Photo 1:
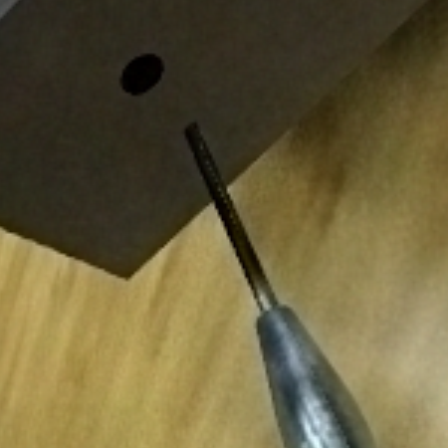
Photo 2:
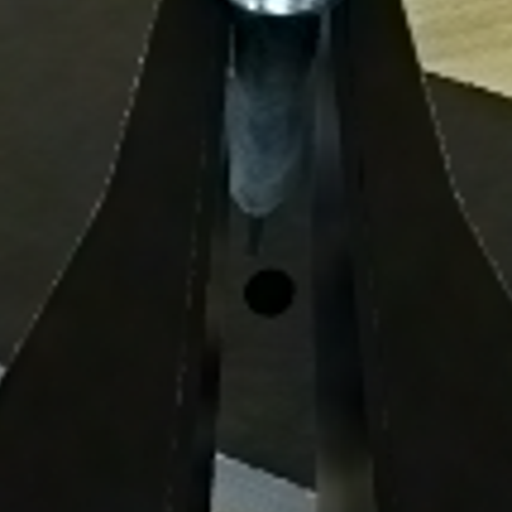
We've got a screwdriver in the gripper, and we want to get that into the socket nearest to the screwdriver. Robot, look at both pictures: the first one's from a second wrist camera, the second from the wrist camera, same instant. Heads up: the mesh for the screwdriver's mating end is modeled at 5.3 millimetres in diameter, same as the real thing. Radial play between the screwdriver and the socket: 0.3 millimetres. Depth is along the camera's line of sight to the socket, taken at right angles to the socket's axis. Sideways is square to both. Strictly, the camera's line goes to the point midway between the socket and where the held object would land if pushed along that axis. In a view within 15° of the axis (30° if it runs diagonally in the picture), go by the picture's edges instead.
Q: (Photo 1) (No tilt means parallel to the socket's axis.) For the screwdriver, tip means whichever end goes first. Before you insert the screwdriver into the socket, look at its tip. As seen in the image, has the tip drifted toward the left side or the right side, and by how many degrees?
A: The right side, 13 degrees

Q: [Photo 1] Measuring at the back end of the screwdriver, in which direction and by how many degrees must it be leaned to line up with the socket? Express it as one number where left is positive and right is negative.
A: -13°
